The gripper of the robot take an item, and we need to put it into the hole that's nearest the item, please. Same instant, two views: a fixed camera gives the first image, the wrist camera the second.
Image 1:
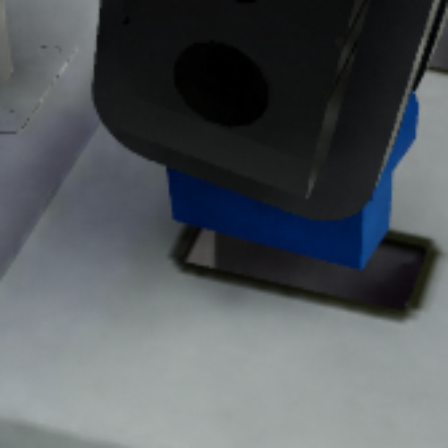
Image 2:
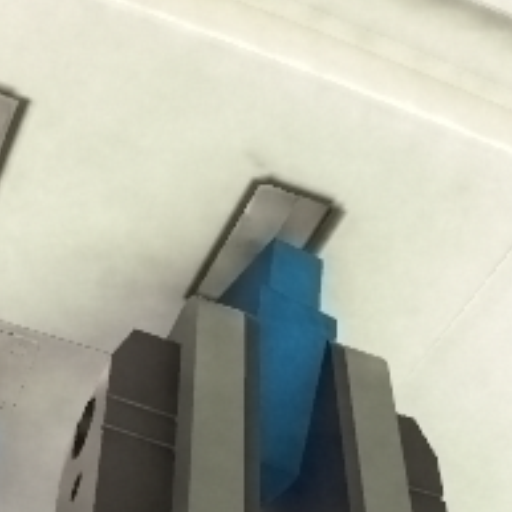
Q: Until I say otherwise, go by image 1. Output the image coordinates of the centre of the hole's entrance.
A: [305, 252]
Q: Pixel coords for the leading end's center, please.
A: [281, 223]
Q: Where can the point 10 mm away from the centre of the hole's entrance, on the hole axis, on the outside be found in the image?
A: [309, 164]
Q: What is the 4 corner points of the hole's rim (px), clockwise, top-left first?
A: [211, 199], [426, 246], [405, 310], [180, 259]
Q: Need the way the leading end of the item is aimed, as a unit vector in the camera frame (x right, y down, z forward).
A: [-0.02, 0.69, 0.72]
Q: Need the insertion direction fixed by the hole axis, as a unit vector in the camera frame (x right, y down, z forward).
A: [-0.07, 0.66, 0.75]
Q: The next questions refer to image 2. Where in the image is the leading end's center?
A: [258, 291]
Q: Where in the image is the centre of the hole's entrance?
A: [260, 255]
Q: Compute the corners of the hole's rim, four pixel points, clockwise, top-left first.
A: [260, 183], [333, 208], [259, 320], [192, 299]
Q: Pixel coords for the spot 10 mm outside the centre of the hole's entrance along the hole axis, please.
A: [257, 320]
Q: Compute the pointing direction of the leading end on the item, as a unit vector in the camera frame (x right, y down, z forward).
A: [0.07, -0.77, 0.63]
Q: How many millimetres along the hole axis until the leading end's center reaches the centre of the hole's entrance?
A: 3.5 mm
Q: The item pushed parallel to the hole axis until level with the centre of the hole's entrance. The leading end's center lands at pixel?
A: [259, 268]
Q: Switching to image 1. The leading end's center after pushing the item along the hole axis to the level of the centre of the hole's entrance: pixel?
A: [280, 253]
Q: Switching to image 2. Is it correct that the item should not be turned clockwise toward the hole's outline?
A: Yes
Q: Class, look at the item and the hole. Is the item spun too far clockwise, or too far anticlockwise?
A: clockwise
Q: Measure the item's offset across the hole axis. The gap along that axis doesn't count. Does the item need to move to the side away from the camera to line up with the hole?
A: No
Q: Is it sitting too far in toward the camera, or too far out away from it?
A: Too far out away from it
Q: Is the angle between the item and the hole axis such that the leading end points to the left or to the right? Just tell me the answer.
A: Right
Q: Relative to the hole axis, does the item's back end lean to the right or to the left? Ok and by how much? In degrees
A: Left, 3°
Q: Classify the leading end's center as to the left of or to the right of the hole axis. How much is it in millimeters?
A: 0.0 mm
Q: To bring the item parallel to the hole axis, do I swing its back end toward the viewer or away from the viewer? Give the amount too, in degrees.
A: Toward, 3°
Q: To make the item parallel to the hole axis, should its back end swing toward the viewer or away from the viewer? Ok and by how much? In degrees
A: Toward, 3°
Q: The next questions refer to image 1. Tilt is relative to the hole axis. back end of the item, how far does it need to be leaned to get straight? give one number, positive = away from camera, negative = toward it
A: -2°
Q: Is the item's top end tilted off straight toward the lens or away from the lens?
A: Away from the lens, 2 degrees.
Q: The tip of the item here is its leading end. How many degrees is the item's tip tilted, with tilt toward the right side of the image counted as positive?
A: 3°
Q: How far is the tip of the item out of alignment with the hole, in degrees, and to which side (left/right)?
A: 3 degrees, right
